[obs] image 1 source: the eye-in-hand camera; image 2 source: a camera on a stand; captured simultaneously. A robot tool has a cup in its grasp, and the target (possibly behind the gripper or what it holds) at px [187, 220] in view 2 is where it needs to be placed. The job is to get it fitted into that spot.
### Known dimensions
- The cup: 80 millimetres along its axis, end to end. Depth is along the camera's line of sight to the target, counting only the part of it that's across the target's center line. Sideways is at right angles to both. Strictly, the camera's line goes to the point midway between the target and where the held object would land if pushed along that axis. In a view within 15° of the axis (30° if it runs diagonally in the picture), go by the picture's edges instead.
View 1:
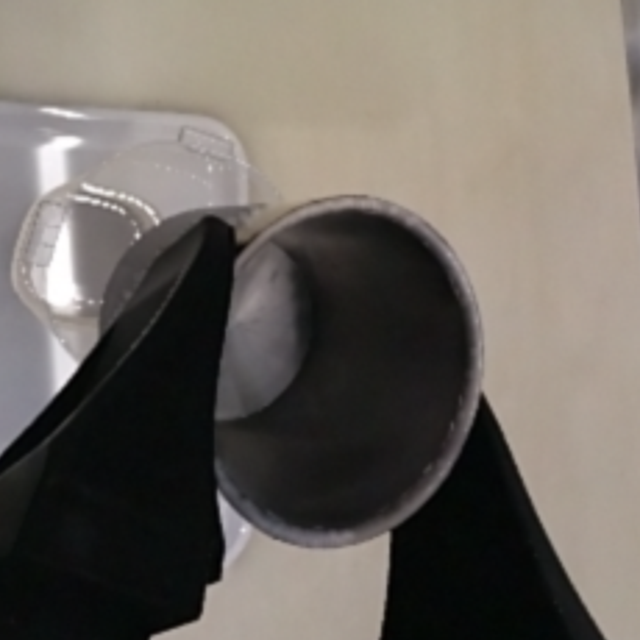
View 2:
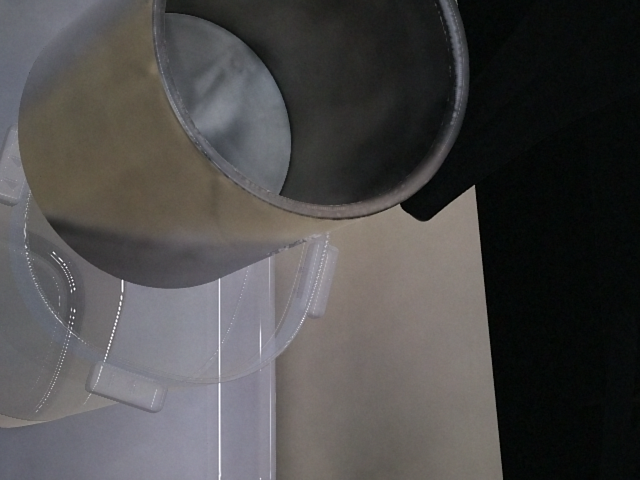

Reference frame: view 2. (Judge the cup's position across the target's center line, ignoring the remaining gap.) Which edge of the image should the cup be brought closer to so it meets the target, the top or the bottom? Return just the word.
bottom
